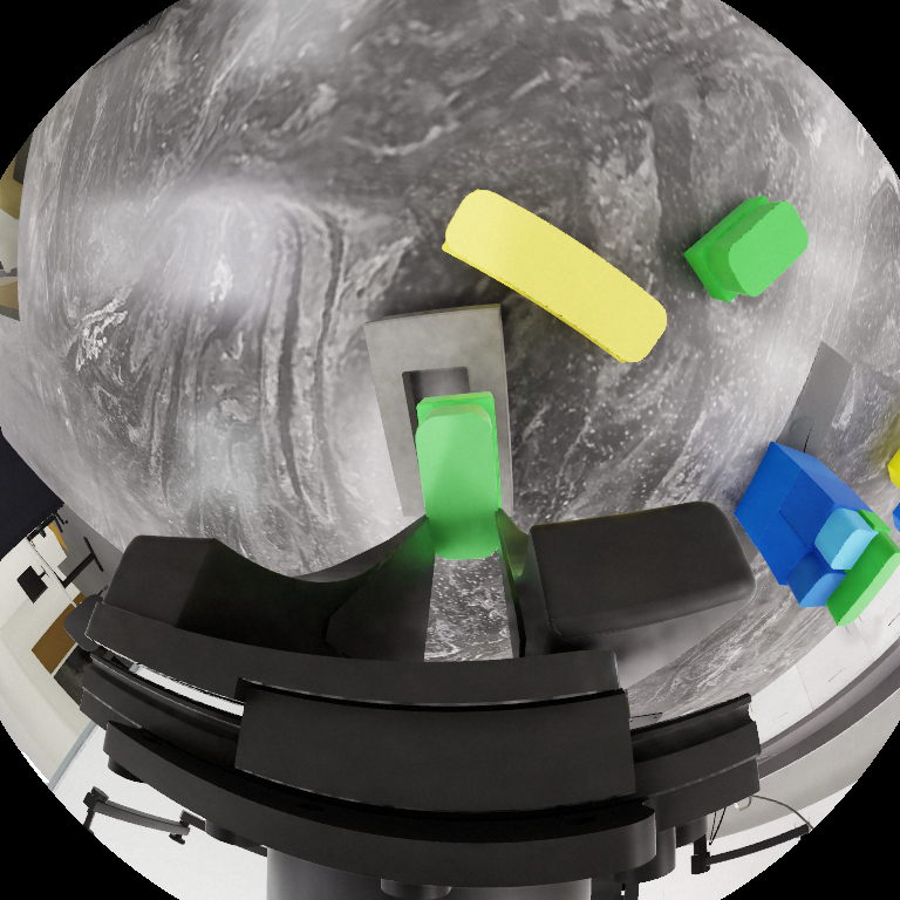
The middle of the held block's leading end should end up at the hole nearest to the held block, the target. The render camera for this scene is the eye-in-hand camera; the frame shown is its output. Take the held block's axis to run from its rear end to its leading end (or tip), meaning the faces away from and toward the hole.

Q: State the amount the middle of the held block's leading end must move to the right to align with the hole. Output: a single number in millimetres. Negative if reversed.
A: -15.4
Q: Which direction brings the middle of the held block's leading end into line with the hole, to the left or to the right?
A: Left
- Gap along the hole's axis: 23.9 mm
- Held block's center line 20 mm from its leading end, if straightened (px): (457, 483)
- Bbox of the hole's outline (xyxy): [401, 366, 479, 481]
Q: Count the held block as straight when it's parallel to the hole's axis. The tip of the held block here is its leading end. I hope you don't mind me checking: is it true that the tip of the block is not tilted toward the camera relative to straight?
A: Yes
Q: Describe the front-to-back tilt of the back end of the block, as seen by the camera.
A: Leaning toward the camera
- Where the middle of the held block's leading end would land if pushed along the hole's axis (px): (469, 438)
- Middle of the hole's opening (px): (442, 428)
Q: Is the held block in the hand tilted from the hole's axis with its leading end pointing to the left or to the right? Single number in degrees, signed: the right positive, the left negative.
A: -1
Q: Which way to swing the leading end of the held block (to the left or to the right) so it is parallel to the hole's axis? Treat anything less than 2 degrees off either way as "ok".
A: ok
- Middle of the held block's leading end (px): (463, 460)
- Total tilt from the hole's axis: 13 degrees
